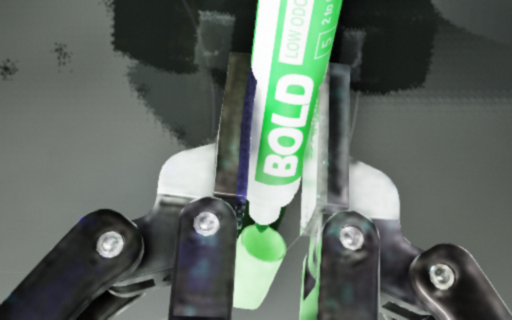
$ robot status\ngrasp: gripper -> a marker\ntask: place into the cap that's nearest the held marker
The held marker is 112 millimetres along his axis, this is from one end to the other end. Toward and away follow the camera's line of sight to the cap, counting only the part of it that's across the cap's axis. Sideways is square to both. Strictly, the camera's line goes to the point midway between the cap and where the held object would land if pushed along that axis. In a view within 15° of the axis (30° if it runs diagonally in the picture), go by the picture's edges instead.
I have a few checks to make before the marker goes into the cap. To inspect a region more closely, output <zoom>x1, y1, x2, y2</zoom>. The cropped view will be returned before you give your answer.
<zoom>220, 170, 340, 290</zoom>
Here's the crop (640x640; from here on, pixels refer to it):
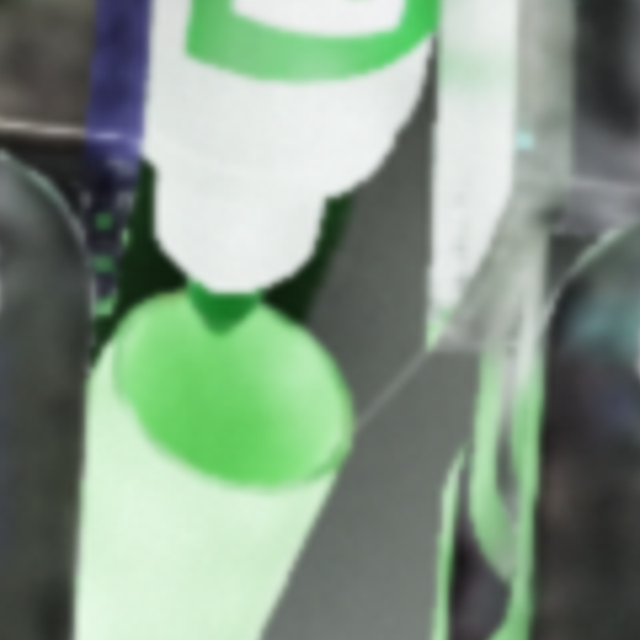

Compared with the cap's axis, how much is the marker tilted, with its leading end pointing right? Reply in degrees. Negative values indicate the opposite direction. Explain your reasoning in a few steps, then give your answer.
Leading end at (218, 325)
20 mm back along its center line: (258, 90)
If it were straight, that would be at (339, 89)
The difference has a component of 71.2 px left
At about 18.58 px/mm, that's 71.2 / 18.58 = 3.8 mm
Its back end leans asin(3.8 / 20) = 11° that way, so its leading end points right
Answer: 11

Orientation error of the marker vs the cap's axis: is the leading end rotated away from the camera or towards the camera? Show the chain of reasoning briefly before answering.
Leading end at (218, 325)
20 mm back along its center line: (258, 90)
If it were straight, that would be at (339, 89)
The difference has a component of 30.7 px towards the camera
At about 11.95 px/mm, that's 30.7 / 11.95 = 2.6 mm
Its back end leans asin(2.6 / 20) = 7° that way, so its leading end points away from the camera
Answer: Away

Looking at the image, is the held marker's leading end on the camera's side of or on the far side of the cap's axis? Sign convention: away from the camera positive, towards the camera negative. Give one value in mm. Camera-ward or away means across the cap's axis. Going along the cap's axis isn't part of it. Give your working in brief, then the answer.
Leading end at (218, 325), cap at (232, 389)
Gap along the axis ≈ 3.1 mm
Pushed straight in, it lands at (201, 358)
Its miss has a component of 12.9 px away from the camera
Scale that way ≈ 12.23 px/mm
Offset = 12.9 / 12.23 = 1.1 mm
Answer: 1.1

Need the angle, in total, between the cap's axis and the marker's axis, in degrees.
13
